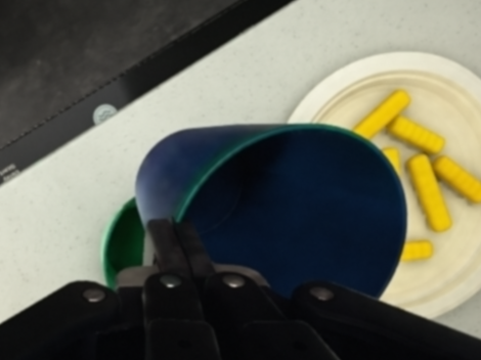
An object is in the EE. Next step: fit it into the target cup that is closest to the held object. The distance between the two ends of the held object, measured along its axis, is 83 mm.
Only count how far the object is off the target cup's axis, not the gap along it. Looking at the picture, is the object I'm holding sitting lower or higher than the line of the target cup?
higher
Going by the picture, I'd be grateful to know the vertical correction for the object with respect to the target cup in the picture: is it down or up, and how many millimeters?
Down, 35.5 mm
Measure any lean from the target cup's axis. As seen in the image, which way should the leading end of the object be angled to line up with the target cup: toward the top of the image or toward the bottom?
bottom
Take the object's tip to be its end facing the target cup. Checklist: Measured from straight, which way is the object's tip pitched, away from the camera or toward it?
The tip is pitched 6° toward the camera.
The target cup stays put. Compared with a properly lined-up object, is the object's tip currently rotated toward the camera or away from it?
The tip is rotated 6° toward the camera.
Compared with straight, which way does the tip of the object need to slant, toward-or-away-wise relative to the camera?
Away from the camera
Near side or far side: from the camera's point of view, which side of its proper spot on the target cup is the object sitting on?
Near side
